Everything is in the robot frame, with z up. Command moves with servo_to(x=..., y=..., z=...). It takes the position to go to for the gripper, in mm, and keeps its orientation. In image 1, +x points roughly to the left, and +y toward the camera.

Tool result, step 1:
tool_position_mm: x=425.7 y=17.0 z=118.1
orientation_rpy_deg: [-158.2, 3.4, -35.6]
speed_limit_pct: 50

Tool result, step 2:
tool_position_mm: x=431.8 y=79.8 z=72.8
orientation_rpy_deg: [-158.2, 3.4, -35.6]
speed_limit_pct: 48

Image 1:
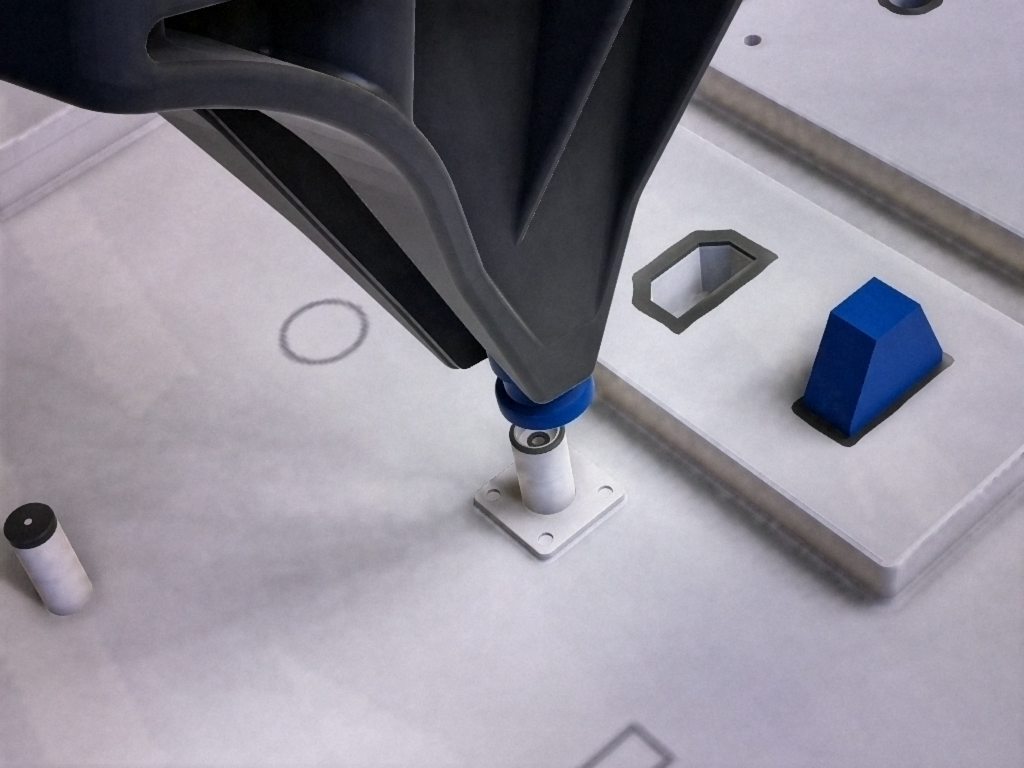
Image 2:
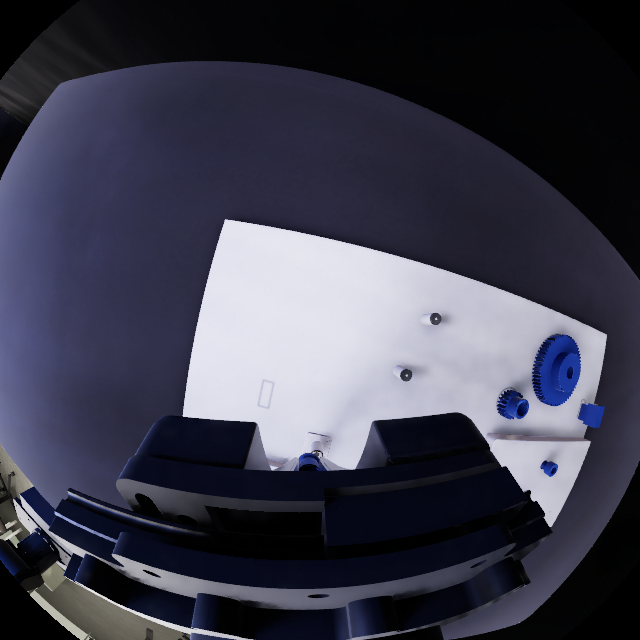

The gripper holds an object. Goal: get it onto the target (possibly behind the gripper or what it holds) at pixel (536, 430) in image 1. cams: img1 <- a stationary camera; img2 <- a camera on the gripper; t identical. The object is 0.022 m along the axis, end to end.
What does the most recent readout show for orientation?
[-158.2, 3.4, -35.6]
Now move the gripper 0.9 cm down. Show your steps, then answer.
Now at x=431.8 y=79.8 z=72.8
Move by x=0.0 y=0.0 z=-9.0
x: 431.8 + 0.0 = 431.8
y: 79.8 + 0.0 = 79.8
z: 72.8 - 9.0 = 63.8
=> servo_to(x=431.8, y=79.8, z=63.8)
